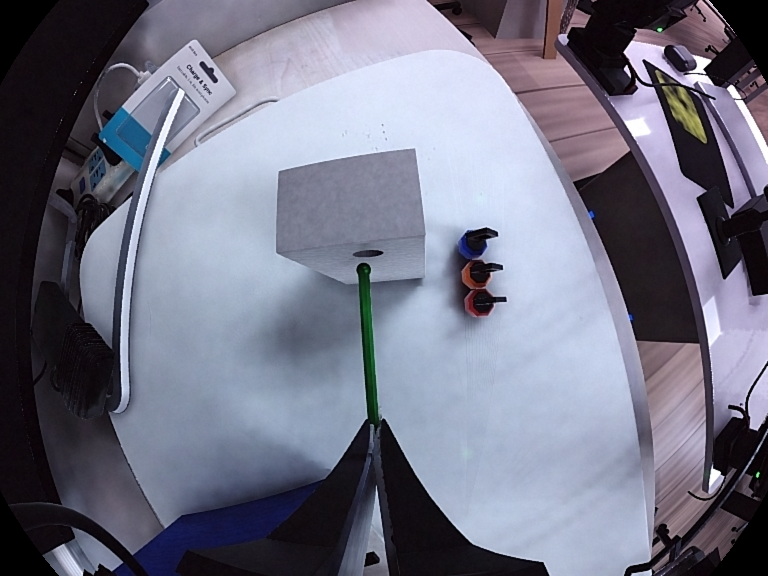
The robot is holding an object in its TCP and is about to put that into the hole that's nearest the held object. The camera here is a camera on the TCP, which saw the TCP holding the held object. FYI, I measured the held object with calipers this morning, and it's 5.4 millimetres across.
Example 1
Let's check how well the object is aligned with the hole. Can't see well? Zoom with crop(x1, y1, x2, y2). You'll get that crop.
crop(300, 230, 420, 350)
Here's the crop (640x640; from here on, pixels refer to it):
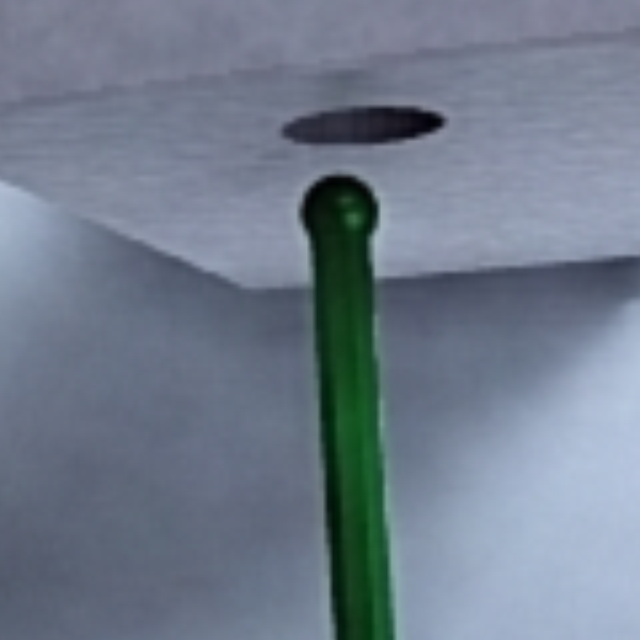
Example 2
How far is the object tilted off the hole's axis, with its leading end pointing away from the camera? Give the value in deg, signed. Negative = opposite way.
0
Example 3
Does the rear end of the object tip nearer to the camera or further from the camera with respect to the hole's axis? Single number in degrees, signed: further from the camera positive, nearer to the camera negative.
0
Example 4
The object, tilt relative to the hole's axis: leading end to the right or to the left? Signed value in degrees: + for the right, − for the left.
0
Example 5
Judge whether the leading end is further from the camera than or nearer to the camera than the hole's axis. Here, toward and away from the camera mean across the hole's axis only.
Further
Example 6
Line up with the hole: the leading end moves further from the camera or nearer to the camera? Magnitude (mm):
Nearer, 3.8 mm
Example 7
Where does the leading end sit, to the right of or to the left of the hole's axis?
Left
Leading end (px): (337, 174)
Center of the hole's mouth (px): (362, 127)
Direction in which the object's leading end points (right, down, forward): [-0.06, -0.99, 0.12]
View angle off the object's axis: 78°
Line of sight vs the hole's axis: 77°
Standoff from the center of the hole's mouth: 2.3 mm
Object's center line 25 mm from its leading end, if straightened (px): (361, 541)
